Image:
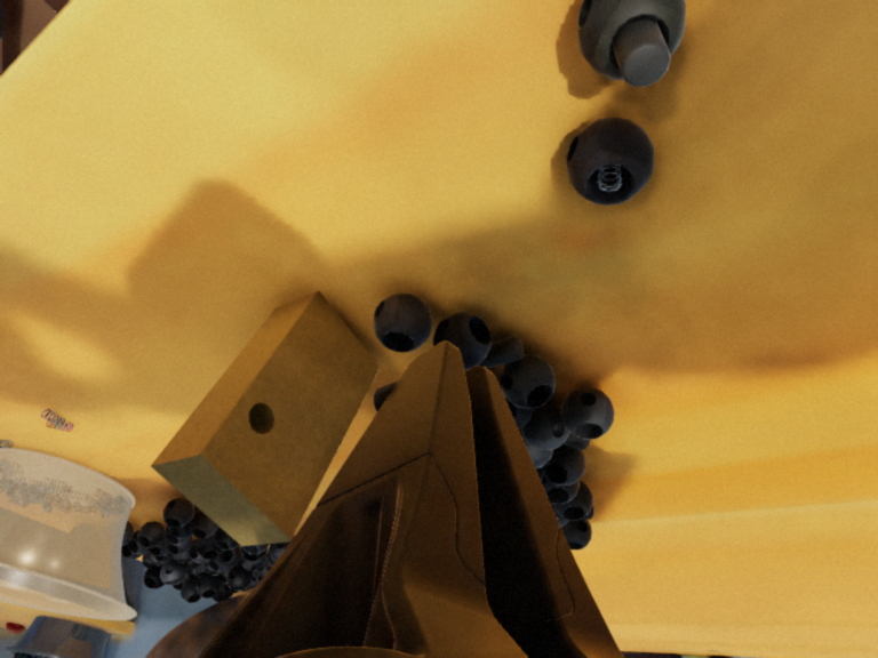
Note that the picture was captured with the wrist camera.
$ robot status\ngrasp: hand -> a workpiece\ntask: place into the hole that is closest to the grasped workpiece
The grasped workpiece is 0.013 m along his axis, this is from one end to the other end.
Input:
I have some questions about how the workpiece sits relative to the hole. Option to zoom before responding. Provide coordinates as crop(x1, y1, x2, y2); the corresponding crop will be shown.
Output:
crop(160, 320, 410, 570)
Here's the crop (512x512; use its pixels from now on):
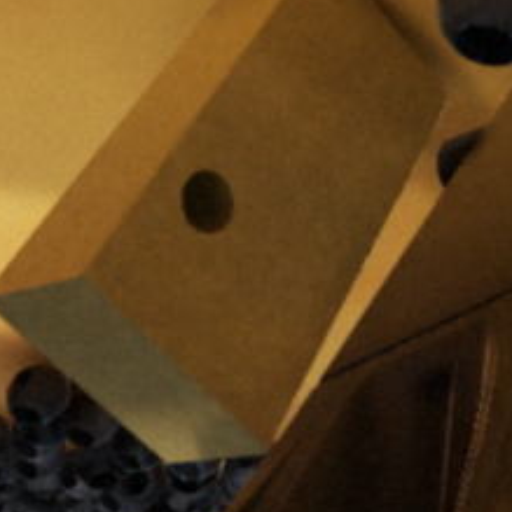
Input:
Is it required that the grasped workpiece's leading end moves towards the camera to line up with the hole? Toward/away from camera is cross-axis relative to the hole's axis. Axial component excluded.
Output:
No
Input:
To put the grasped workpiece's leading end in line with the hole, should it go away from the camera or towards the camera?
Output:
Away
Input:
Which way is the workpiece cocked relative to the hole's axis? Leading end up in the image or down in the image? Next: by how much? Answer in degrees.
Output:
5 degrees down
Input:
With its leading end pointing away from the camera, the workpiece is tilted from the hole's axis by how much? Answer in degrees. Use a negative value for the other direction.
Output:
-4
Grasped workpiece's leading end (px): [457, 173]
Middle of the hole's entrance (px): [208, 201]
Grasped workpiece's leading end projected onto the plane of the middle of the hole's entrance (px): [191, 236]
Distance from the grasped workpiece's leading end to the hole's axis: 5 mm
